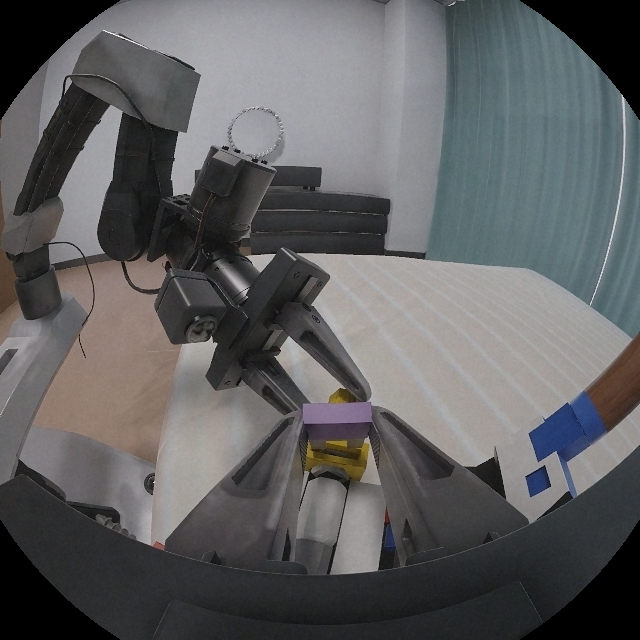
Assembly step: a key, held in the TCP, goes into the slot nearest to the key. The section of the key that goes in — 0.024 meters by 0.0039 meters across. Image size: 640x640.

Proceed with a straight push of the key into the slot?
Not yet. Tilt the key's tail end 3.2° to the right and 16.4° further from the camera, pivoting on its bottom. Twist it 12.3° clockwise, as seen from its tail end. Then push it straight in.

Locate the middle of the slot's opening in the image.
(336, 450)

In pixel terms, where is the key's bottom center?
(336, 446)

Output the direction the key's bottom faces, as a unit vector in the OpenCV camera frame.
[0.05, 0.69, 0.72]

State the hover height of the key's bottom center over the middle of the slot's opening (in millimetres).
3.1 mm

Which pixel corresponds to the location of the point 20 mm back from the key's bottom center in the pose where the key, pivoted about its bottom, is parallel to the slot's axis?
(342, 423)

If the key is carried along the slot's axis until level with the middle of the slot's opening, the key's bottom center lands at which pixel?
(335, 450)
